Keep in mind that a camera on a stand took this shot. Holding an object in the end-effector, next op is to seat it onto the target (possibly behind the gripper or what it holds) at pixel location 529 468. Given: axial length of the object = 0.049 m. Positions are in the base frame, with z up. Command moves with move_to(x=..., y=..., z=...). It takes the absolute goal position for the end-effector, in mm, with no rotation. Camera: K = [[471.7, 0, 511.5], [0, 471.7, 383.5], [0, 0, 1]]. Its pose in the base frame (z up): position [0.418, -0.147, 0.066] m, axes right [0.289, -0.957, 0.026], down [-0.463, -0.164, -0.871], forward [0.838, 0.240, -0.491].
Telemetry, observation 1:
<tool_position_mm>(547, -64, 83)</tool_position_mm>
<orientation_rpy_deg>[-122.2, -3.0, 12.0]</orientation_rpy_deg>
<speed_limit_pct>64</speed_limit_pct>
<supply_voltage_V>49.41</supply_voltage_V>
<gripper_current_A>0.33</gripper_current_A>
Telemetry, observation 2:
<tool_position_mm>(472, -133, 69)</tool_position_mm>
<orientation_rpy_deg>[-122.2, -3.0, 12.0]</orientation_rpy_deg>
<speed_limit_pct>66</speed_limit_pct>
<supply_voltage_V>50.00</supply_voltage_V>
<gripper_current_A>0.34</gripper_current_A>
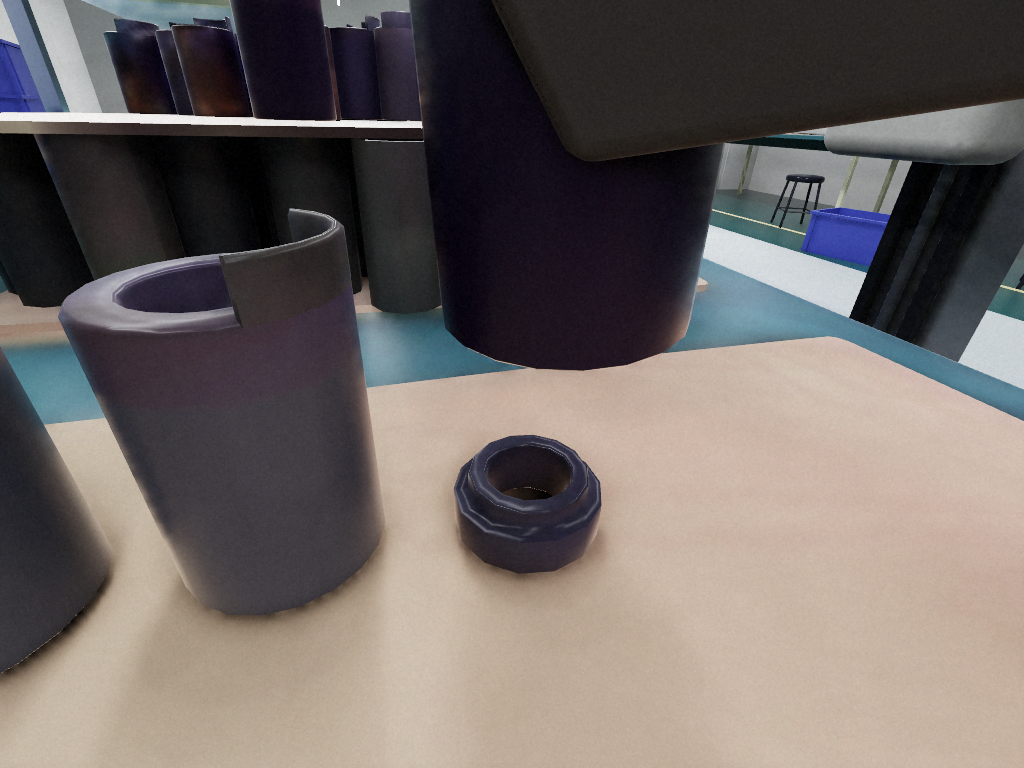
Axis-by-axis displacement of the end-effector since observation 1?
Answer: (-75, -69, -14)
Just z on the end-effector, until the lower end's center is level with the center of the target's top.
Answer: move_to(x=472, y=-133, z=40)
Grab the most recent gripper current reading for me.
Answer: 0.34 A
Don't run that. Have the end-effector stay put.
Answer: move_to(x=472, y=-133, z=69)
